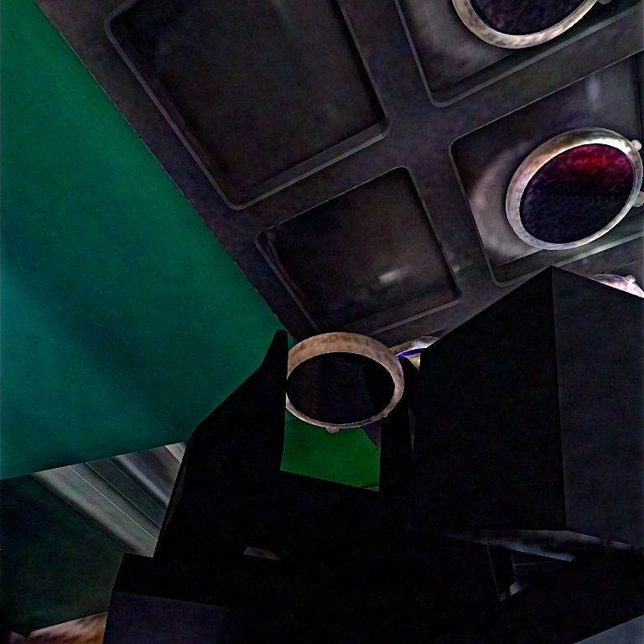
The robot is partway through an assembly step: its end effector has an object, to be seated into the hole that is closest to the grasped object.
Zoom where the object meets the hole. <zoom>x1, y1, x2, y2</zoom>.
<zoom>140, 100, 520, 480</zoom>
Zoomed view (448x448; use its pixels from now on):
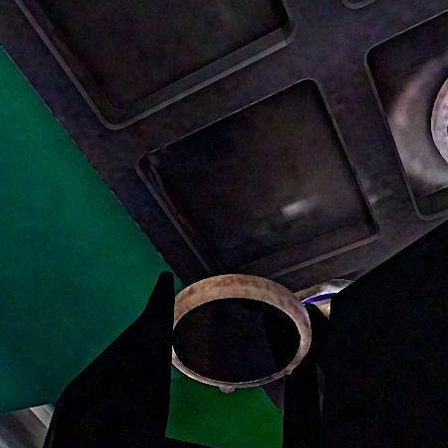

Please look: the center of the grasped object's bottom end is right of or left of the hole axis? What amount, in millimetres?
left, 11.1 mm

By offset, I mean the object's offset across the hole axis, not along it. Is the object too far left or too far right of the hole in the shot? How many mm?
Left, 11.1 mm

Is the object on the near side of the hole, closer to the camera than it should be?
No

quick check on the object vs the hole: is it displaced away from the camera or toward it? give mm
away from the camera, 21.0 mm

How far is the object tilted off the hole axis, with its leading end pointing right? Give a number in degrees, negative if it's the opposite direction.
+1
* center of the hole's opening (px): (263, 201)
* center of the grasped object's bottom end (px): (235, 324)
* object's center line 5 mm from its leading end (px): (235, 336)
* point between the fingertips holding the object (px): (233, 300)
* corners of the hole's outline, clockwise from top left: (130, 162), (314, 74), (382, 236), (225, 295)
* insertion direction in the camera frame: [0.01, -0.65, 0.76]
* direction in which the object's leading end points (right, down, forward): [0.02, -0.65, 0.76]
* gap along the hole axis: 35.0 mm
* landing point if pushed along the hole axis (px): (233, 252)
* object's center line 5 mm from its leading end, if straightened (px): (235, 336)
